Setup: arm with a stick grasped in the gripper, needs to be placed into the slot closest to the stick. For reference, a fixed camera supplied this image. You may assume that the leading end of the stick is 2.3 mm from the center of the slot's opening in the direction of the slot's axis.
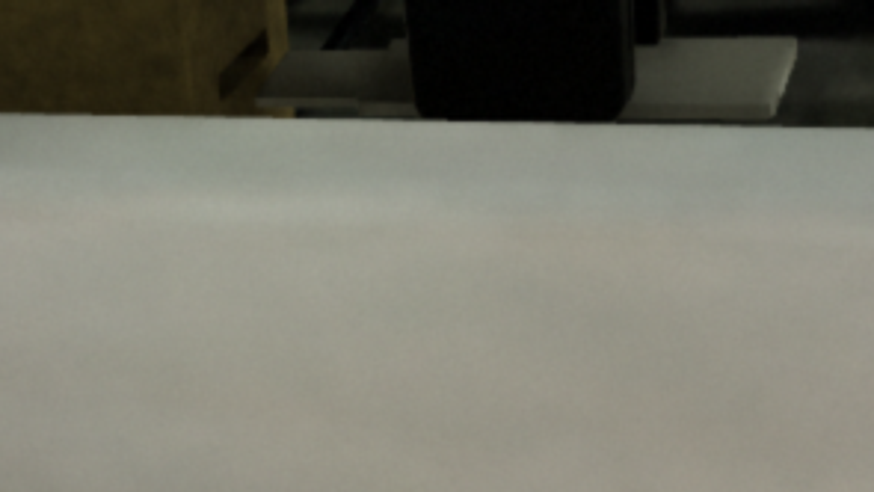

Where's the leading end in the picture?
[270, 78]
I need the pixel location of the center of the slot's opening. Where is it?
[243, 64]
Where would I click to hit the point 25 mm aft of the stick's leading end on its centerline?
[489, 78]
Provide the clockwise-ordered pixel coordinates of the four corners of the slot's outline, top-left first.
[217, 74], [266, 26], [269, 54], [220, 103]
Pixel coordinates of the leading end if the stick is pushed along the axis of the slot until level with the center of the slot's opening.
[251, 78]
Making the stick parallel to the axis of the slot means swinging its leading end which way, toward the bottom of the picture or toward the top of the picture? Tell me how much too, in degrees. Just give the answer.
0°
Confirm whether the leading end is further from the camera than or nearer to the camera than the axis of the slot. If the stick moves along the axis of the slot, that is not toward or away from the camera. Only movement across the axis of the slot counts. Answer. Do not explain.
further
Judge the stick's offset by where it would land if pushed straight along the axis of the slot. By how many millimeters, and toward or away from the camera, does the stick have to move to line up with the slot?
2 mm toward the camera.
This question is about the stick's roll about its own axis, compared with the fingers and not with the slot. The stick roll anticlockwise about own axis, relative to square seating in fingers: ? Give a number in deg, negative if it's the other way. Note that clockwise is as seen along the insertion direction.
1
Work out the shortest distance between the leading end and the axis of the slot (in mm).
3
